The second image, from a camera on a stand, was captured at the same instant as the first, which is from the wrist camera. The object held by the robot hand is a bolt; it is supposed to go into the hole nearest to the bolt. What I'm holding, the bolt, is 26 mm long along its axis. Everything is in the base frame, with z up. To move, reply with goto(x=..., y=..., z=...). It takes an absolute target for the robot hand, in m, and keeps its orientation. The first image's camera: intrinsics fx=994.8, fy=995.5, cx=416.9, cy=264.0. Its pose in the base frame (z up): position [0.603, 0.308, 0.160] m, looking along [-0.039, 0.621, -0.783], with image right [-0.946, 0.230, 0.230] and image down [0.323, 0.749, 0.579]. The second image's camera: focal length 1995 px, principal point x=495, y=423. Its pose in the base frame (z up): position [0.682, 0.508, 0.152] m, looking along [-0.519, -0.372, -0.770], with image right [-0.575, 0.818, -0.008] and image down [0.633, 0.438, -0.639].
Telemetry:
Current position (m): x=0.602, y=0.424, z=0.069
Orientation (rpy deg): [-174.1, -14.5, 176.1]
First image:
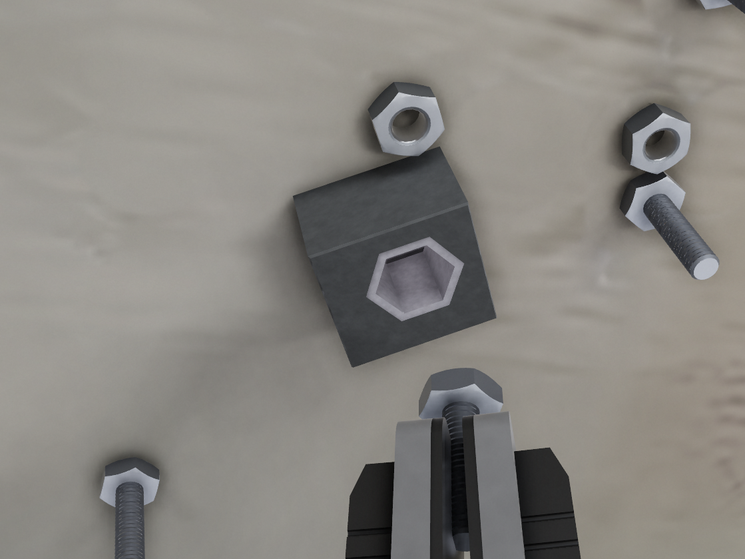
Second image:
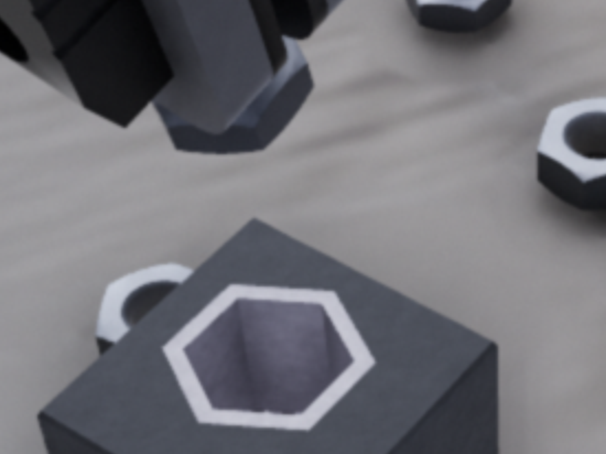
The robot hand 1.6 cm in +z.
goto(x=0.602, y=0.424, z=0.085)
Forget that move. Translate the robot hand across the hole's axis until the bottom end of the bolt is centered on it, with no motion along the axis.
goto(x=0.602, y=0.424, z=0.069)
